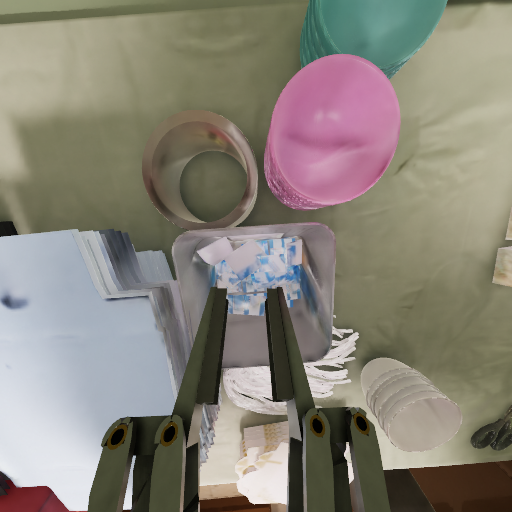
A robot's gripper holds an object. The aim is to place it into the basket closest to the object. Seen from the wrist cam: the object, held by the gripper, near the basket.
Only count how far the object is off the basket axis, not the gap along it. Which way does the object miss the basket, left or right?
left
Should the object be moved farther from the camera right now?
Yes
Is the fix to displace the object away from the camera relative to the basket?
Yes
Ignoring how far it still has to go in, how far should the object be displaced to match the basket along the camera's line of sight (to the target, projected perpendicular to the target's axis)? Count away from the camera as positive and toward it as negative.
+3.0 mm
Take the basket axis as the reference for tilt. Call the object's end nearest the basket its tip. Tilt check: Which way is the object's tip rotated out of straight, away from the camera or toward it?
The tip is rotated 16° toward the camera.
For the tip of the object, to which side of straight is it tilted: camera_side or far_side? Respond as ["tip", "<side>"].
["tip", "camera_side"]
